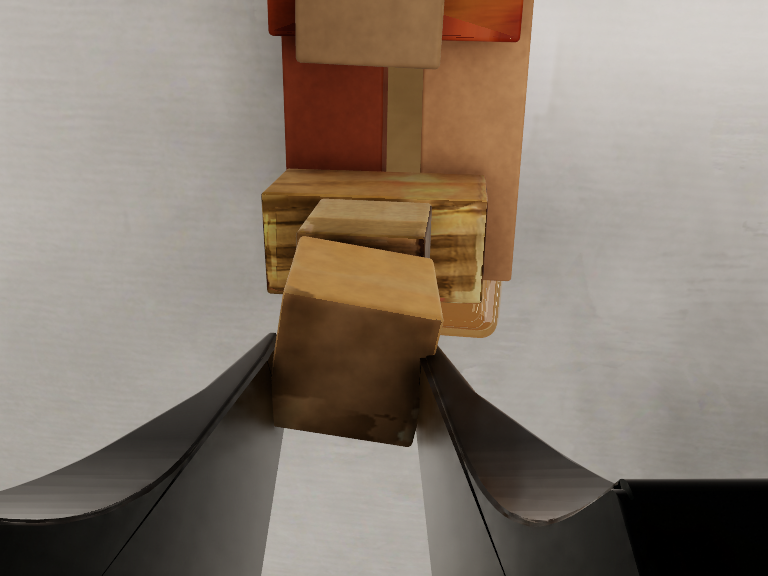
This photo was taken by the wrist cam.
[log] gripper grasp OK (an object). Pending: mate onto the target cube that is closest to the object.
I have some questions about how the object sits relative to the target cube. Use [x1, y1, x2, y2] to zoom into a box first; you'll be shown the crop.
[200, 150, 460, 410]
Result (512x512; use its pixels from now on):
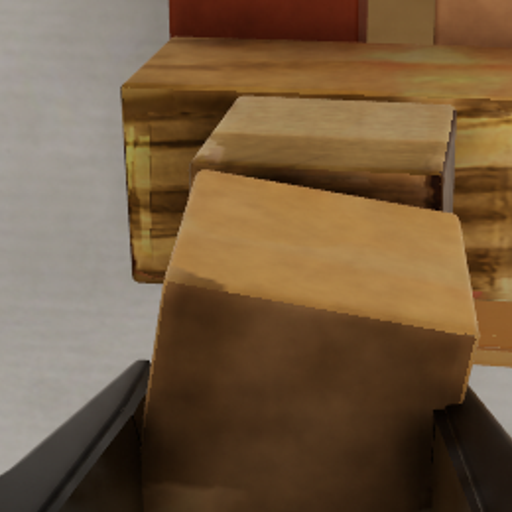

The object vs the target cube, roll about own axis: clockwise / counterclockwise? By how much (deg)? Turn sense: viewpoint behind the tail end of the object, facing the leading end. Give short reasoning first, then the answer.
Across its leading end, its midline runs from (179, 285) to (433, 328)
Matched to the target cube, that would run from (177, 306) to (436, 308)
So it's rolled about 10° clockwise
Final answer: 10° clockwise

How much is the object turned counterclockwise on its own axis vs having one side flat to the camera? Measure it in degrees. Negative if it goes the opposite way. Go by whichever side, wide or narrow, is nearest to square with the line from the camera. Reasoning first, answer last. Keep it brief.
Across its leading end, its midline runs from (179, 285) to (433, 328)
Square to the camera, that would run from (177, 297) to (435, 316)
So it's rolled about 6° clockwise
Final answer: -6

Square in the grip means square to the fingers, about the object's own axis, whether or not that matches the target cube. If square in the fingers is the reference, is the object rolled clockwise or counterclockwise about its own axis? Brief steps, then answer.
Across its leading end, its midline runs from (179, 285) to (433, 328)
Square in the fingers, that would run from (178, 308) to (436, 306)
So it's rolled about 11° clockwise
Final answer: Clockwise

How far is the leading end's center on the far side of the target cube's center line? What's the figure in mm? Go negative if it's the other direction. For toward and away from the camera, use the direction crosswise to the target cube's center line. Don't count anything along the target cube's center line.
0.4

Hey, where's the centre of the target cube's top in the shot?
(314, 287)

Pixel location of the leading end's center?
(307, 307)

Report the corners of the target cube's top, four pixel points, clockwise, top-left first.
(184, 160), (445, 172), (436, 407), (193, 392)

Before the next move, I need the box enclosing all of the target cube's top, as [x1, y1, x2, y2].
[184, 160, 445, 407]

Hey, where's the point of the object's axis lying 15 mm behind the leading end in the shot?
(302, 371)

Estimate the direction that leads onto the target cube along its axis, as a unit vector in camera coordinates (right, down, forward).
[0.11, -0.38, 0.92]

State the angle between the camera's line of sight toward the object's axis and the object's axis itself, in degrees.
26

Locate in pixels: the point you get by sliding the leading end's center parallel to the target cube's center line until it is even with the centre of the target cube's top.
(313, 290)
